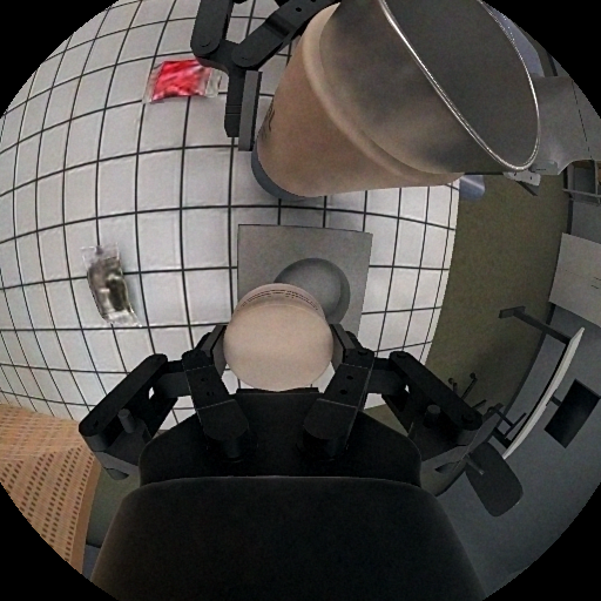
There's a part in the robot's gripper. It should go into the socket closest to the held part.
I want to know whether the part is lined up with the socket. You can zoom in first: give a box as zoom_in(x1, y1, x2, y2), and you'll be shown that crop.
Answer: zoom_in(110, 190, 370, 450)
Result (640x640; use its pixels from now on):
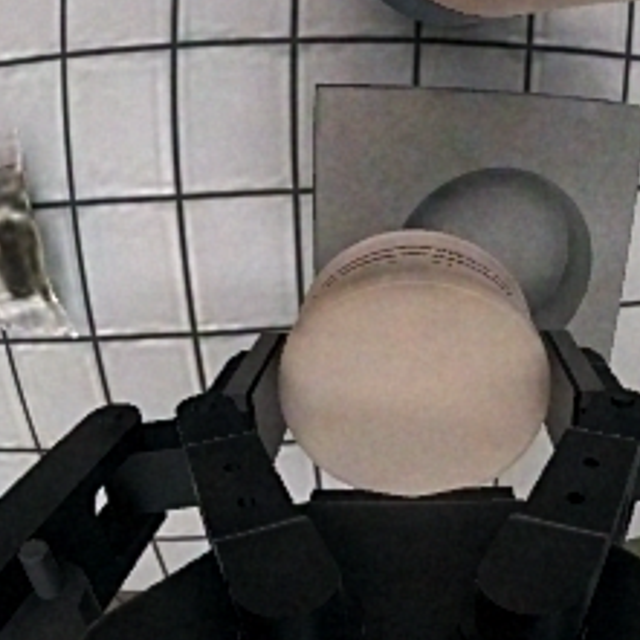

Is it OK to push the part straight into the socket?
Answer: No. Tilt the part's rear end 11.3 degrees to the right, pivoting on its leading end. Move the part 28.9 mm to the right and 10.3 mm toward the top of the picture. Then push it straight in.
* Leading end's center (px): [414, 342]
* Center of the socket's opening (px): [495, 274]
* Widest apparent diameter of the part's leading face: 233 px
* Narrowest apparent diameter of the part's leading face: 206 px
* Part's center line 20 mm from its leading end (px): [414, 380]
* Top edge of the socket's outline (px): [496, 167]
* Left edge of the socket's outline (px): [387, 285]
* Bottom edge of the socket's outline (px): [493, 368]
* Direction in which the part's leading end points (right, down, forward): [-0.08, -0.36, 0.93]
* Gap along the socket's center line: 18.0 mm
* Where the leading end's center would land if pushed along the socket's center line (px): [403, 315]
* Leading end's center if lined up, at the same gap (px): [515, 296]
